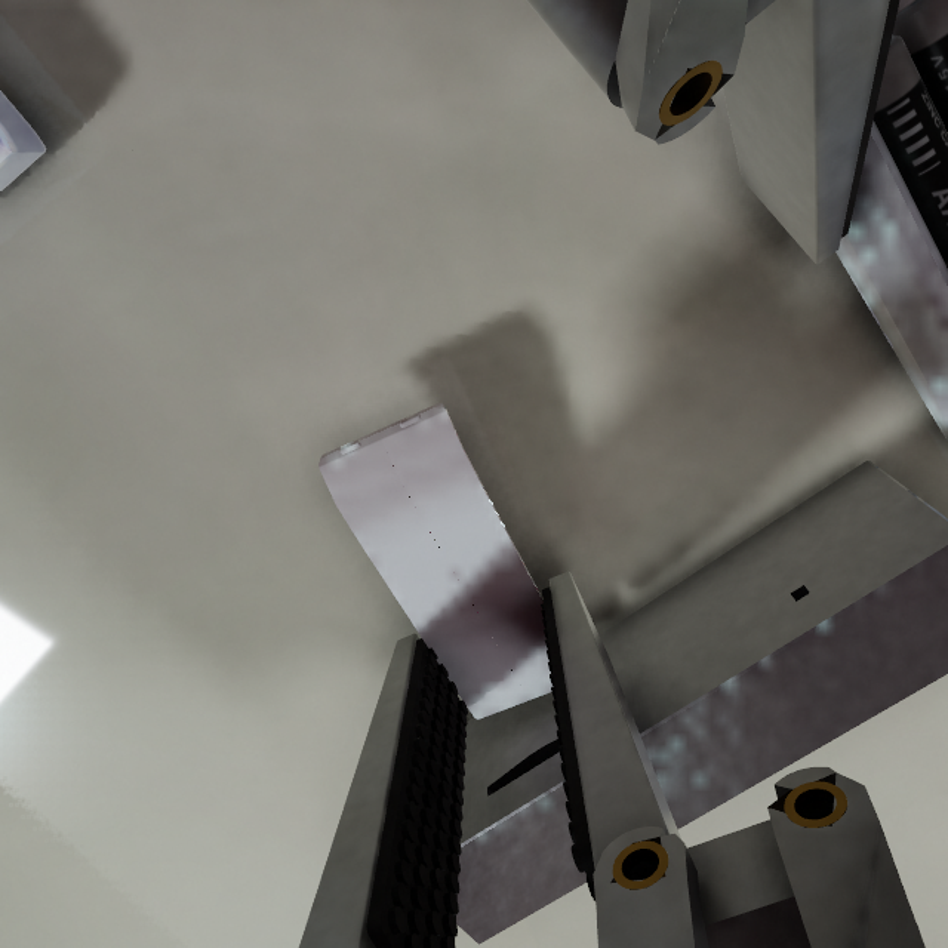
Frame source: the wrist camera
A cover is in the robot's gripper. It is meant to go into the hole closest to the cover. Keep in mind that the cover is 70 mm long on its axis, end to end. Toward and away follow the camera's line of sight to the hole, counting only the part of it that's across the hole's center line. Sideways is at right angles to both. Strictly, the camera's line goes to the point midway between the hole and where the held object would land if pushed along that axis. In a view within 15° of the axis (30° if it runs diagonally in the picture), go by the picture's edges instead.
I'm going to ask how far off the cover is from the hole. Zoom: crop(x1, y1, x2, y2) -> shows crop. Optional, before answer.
crop(130, 360, 650, 880)
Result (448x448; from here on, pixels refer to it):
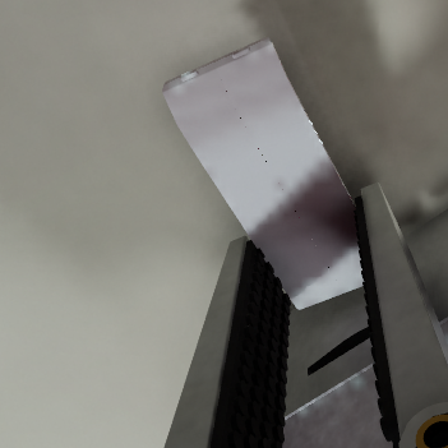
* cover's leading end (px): (344,290)
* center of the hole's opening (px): (351,342)
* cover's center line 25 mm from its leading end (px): (303,219)
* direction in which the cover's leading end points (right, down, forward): [0.41, 0.79, 0.46]
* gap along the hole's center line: 4.1 mm
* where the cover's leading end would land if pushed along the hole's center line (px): (353,300)
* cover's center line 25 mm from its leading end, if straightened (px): (282,222)
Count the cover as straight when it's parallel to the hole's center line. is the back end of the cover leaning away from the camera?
no
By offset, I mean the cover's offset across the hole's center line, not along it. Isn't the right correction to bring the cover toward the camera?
Yes
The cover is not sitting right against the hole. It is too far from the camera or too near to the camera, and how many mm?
Too far from the camera, by 11.8 mm.
